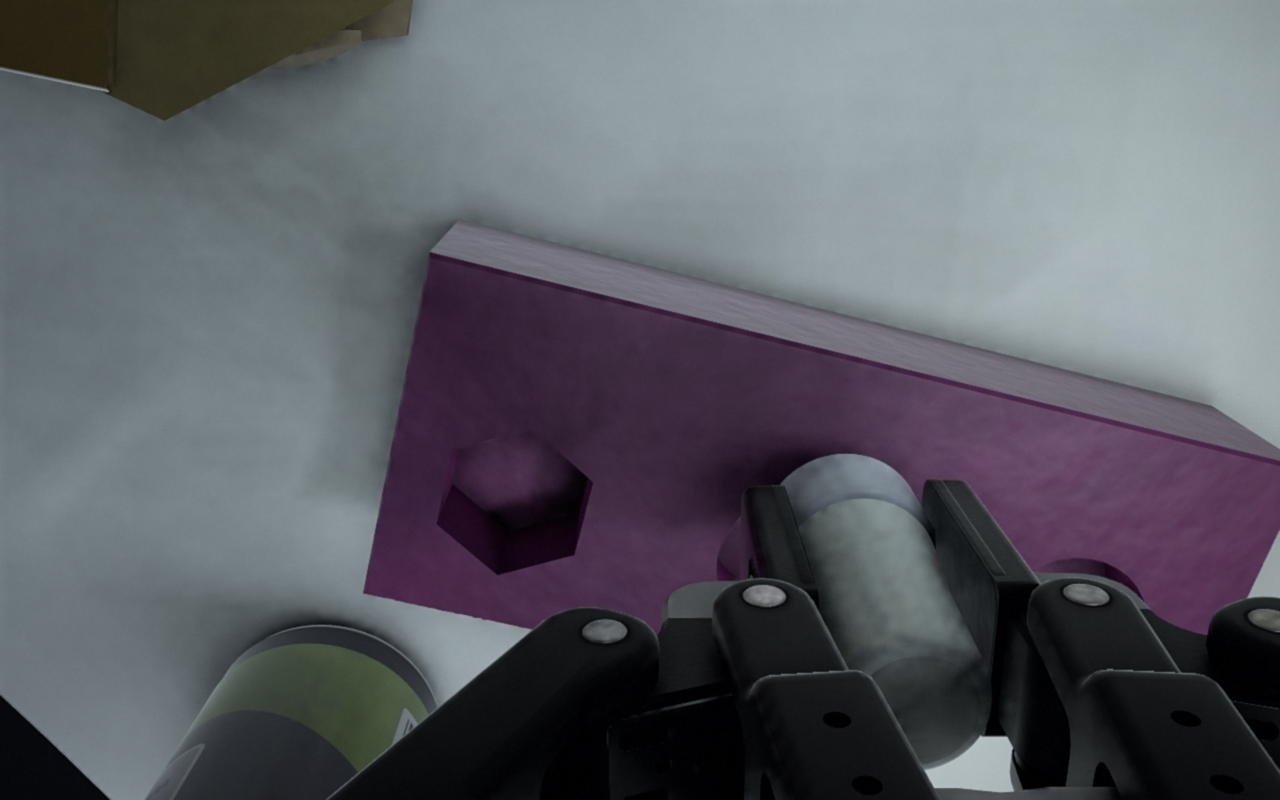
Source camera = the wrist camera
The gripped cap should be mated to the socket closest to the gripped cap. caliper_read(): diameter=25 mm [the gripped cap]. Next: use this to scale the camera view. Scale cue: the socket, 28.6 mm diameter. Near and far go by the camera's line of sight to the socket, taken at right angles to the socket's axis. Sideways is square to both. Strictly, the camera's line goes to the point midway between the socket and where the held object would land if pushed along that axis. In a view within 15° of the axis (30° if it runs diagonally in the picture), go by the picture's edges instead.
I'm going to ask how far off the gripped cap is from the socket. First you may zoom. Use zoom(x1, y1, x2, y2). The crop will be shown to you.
zoom(590, 180, 1210, 800)
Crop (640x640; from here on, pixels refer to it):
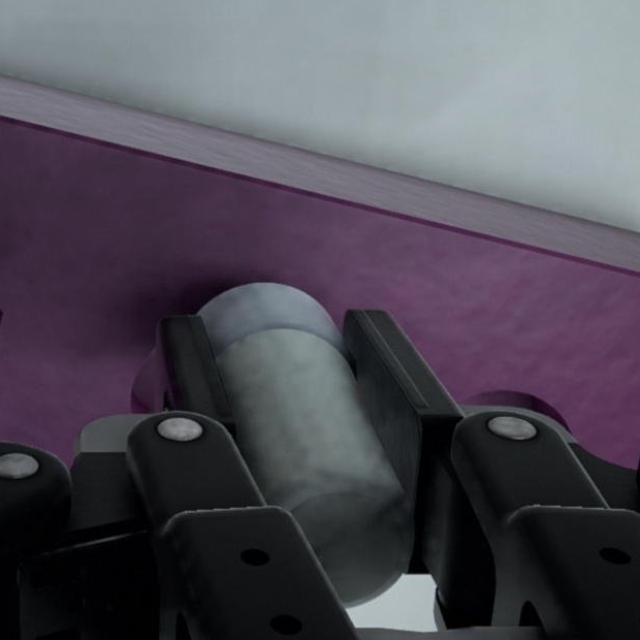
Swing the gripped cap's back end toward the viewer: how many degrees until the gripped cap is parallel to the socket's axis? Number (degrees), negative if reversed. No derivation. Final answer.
0
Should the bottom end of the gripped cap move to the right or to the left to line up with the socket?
Left
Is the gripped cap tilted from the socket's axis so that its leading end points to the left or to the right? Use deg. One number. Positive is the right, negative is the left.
1
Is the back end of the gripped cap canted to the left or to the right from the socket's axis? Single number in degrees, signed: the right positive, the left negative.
-1
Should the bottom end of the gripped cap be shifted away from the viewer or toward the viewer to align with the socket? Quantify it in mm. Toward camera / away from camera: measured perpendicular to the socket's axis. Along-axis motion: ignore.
12.3 mm away
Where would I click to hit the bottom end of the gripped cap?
(258, 355)
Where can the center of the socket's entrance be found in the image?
(213, 400)
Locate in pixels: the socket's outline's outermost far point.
(239, 468)
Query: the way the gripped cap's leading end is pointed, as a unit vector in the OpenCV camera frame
[0.00, -0.32, 0.95]
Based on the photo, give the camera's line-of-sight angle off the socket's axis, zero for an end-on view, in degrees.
28
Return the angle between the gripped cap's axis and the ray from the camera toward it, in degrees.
27
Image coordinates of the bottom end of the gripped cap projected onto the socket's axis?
(226, 439)
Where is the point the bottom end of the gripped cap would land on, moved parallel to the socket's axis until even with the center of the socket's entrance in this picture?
(243, 320)
